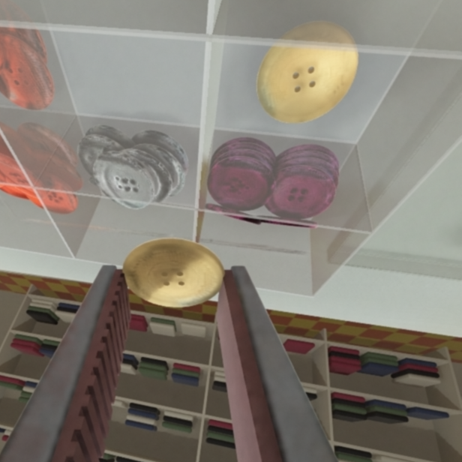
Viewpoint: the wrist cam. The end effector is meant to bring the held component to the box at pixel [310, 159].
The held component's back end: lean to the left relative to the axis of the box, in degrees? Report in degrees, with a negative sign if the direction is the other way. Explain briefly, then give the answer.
Leading end at [173, 272]
10 mm back along its center line: [171, 300]
If it were straight, that would be at [166, 302]
The difference has a component of 5.0 px to the right
At about 3.52 px/mm, that's 5.0 / 3.52 = 1.4 mm
Its back end leans asin(1.4 / 10) = 8° that way, so its leading end points to the left
So: -8
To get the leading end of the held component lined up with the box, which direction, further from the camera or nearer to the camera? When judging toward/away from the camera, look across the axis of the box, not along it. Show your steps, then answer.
Leading end at [173, 272], box at [310, 159]
Gap along the axis ≈ 24.8 mm
Pushed straight in, it lands at [187, 210]
Its miss has a component of 56.1 px further from the camera
Scale that way ≈ 2.57 px/mm
Offset = 56.1 / 2.57 = 21.8 mm
So: Nearer
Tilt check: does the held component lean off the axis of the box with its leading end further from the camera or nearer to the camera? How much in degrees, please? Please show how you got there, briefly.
Leading end at [173, 272]
10 mm back along its center line: [171, 300]
If it were straight, that would be at [166, 302]
The difference has a component of 2.4 px nearer to the camera
At about 1.59 px/mm, that's 2.4 / 1.59 = 1.5 mm
Its back end leans asin(1.5 / 10) = 9° that way, so its leading end points further from the camera
So: Further, 9°
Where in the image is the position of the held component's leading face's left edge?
[125, 272]
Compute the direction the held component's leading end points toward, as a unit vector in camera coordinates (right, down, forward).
[0.07, -0.77, 0.63]
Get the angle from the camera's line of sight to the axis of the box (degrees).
39°
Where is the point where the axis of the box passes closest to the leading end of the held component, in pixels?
[314, 236]
